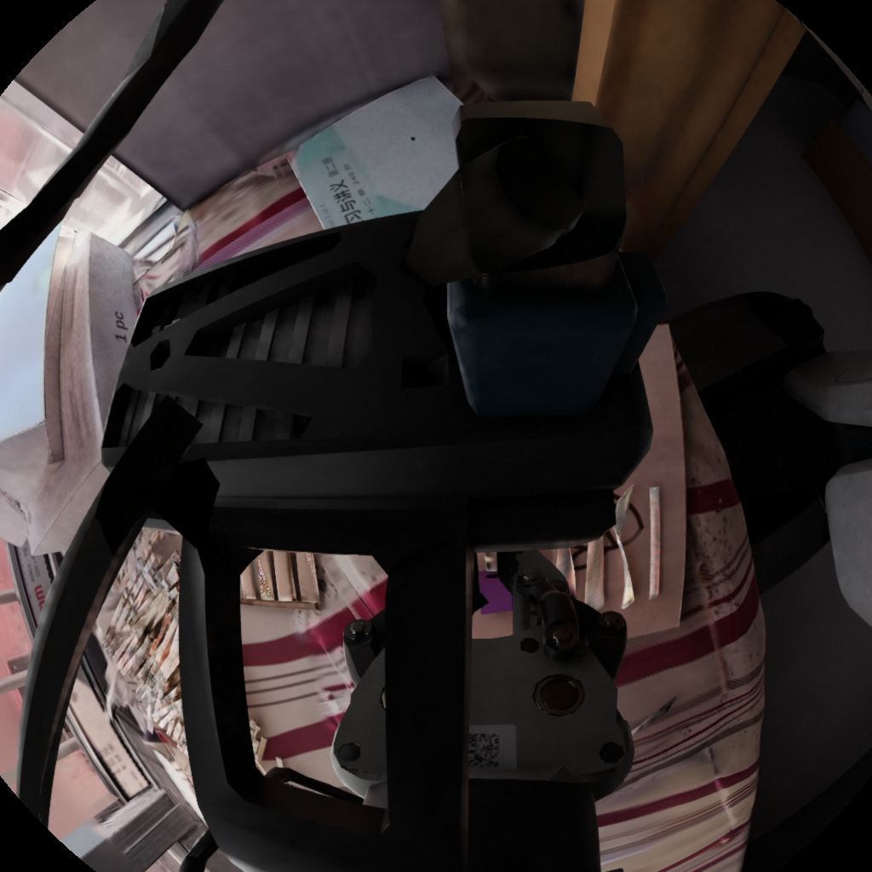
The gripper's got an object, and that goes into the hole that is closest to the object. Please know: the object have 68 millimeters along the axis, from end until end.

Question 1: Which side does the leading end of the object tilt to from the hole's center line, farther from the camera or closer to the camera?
Farther
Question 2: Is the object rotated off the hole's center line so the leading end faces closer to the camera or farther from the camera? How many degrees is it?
23° farther
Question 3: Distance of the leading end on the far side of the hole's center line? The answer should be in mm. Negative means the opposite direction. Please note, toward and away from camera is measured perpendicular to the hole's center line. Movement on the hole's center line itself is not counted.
2.7
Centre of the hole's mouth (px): (494, 576)
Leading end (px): (494, 569)
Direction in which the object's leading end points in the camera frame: [0.15, 0.75, 0.64]
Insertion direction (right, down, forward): [0.11, 0.95, 0.29]
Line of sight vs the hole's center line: 52°
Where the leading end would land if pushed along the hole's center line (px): (494, 573)
